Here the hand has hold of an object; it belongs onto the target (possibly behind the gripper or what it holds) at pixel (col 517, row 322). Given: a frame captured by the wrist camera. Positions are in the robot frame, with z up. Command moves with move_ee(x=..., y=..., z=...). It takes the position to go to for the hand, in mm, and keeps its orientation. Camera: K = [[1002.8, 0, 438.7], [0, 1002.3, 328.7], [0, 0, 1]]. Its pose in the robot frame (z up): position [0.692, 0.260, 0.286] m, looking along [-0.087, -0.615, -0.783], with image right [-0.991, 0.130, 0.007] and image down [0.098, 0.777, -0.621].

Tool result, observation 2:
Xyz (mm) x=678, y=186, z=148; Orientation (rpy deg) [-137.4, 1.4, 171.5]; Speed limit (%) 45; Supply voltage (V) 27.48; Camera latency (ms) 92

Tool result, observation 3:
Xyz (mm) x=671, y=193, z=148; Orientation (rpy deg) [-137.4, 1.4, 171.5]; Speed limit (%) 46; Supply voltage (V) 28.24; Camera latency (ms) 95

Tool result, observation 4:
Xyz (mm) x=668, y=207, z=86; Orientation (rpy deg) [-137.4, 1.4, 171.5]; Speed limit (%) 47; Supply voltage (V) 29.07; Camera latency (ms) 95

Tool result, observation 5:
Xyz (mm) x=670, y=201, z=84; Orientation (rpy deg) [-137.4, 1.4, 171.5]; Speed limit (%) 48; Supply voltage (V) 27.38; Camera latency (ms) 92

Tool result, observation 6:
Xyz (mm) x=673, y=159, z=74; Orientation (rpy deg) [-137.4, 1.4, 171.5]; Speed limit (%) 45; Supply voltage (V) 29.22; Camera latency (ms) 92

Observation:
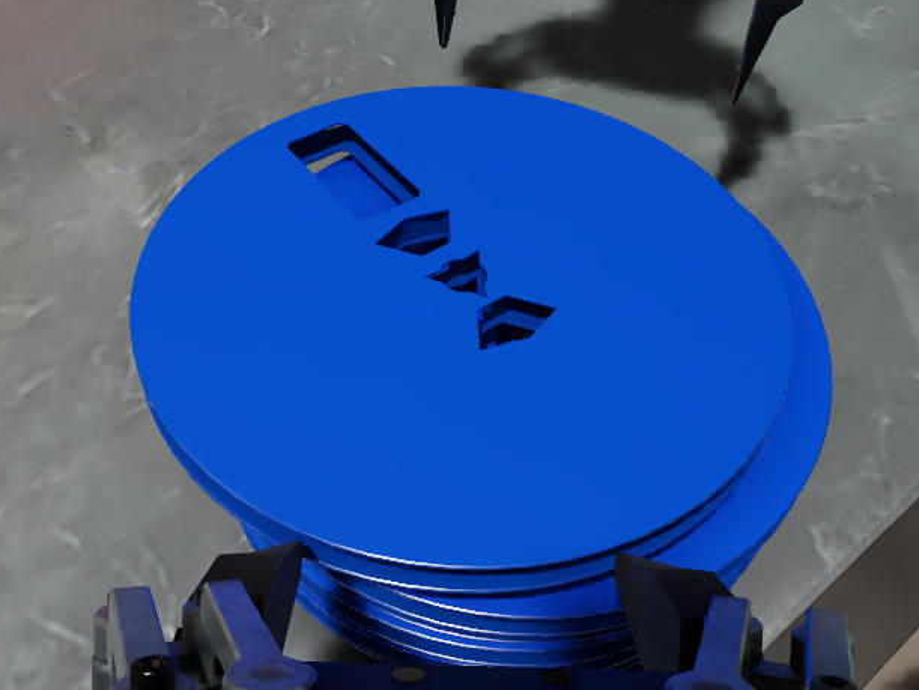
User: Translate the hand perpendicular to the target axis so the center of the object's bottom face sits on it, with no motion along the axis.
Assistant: move_ee(x=657, y=161, z=74)

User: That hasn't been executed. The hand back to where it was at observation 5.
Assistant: move_ee(x=670, y=201, z=84)

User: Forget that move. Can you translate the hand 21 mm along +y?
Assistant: move_ee(x=673, y=180, z=74)
